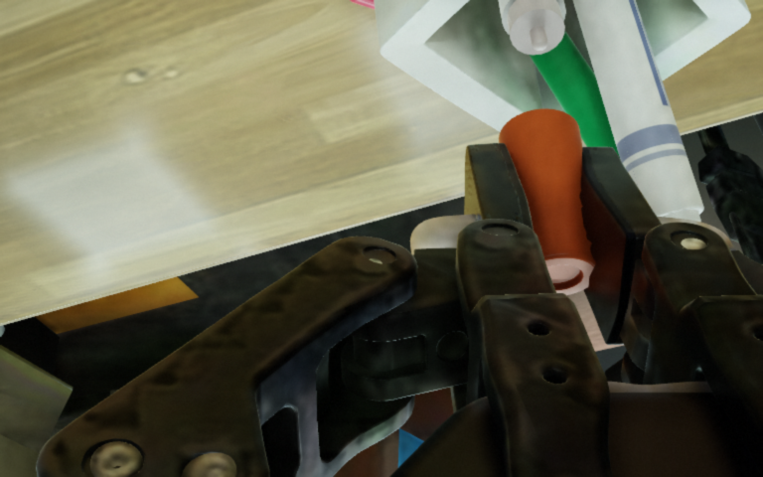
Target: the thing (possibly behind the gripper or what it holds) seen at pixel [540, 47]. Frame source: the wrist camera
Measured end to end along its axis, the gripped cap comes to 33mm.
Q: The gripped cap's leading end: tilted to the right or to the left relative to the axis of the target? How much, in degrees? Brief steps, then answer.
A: Leading end at [538, 134]
30 mm back along its center line: [556, 264]
If it were straight, that would be at [567, 261]
The difference has a component of 11.9 px to the left
At about 5.71 px/mm, that's 11.9 / 5.71 = 2.1 mm
Its back end leans asin(2.1 / 30) = 4° that way, so its leading end points to the right
Answer: right, 4 degrees
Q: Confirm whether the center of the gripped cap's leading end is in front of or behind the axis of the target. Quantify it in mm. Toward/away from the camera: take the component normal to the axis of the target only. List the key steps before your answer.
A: Leading end at [538, 134], target at [540, 47]
Gap along the axis ≈ 25.6 mm
Pushed straight on, it lands at [518, 45]
Its miss has a component of 8.6 px toward the viewer
Scale that way ≈ 3.35 px/mm
Offset = 8.6 / 3.35 = 2.6 mm
Answer: in front, 2.6 mm
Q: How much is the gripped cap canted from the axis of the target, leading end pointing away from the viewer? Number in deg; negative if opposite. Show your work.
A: If it were straight, the gripped cap would be seen about 50° from end-on
It's seen about 51° from end-on
Its back end leans 51 - 50 = 1° away from the viewer, so its leading end points toward the viewer
Answer: -1
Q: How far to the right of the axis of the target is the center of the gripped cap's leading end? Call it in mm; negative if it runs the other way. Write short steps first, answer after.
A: Leading end at [538, 134], target at [540, 47]
Gap along the axis ≈ 25.6 mm
Pushed straight on, it lands at [518, 45]
Its miss has a component of 21.5 px to the left
Scale that way ≈ 4.76 px/mm
Offset = 21.5 / 4.76 = 4.5 mm
Answer: -4.5
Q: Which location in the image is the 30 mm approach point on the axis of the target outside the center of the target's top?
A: [567, 154]
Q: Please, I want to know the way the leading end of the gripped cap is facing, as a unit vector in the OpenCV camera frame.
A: [0.00, -0.84, 0.55]
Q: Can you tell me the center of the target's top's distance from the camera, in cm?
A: 19.4 cm
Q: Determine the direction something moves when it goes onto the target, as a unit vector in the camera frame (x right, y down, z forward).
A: [-0.07, -0.82, 0.57]
